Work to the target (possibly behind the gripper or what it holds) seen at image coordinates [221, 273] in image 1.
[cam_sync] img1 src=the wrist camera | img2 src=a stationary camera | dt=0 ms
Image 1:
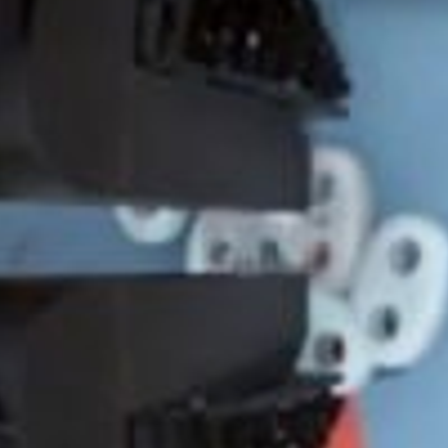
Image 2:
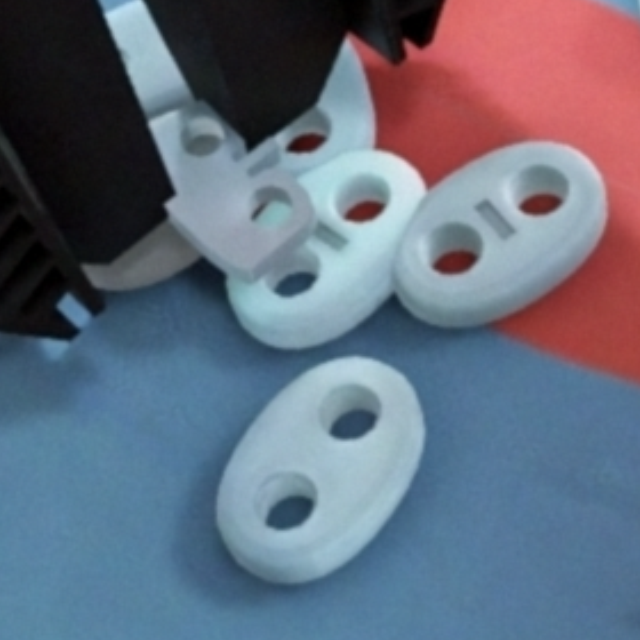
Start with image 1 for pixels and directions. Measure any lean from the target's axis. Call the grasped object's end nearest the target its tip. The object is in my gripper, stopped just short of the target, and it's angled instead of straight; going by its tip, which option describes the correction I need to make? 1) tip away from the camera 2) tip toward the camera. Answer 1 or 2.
1
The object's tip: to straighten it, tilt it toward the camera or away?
Away, by 8°.
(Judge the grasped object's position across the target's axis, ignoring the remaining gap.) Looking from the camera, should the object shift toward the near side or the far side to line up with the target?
Far side
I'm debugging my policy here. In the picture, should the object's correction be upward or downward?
Downward
